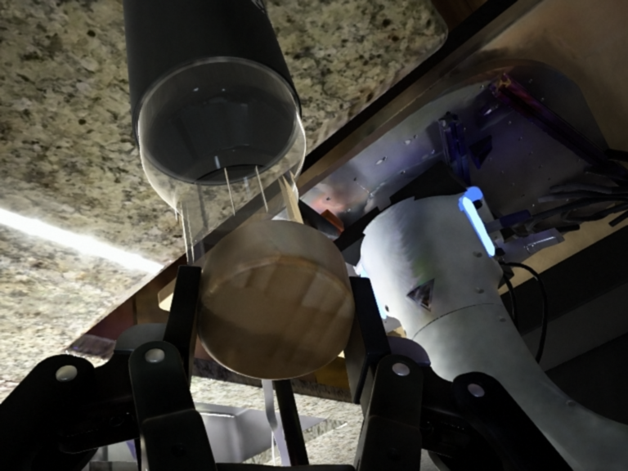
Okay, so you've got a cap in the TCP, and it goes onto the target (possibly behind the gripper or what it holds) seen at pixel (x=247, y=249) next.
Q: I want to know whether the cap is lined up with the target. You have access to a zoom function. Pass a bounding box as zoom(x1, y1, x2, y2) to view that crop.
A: zoom(130, 130, 410, 410)
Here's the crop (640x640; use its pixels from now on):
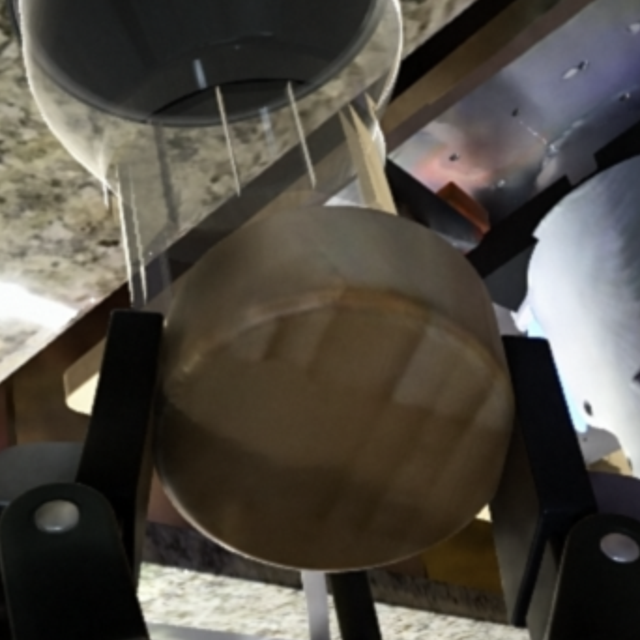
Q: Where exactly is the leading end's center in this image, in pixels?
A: [333, 344]
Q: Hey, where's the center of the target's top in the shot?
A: [269, 273]
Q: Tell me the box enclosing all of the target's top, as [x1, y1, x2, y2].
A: [131, 182, 402, 348]
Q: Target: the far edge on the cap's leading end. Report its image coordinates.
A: [351, 465]
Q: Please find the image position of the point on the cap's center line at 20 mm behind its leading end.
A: [335, 434]
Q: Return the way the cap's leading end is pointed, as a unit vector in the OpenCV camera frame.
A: [-0.08, -0.54, 0.84]
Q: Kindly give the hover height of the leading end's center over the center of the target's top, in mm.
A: 15.3 mm
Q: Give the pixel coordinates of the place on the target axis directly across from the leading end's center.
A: [288, 354]
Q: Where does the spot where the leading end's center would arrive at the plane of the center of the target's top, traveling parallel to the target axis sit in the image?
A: [312, 263]
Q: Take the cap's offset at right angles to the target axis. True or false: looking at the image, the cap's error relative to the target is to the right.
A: True
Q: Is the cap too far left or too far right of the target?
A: right
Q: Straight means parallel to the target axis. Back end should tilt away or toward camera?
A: away
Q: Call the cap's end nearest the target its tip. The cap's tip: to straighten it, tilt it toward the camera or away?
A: Toward, by 22°.
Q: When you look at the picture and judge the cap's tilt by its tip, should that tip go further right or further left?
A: The tip should go further left.
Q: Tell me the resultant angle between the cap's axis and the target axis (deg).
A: 23°
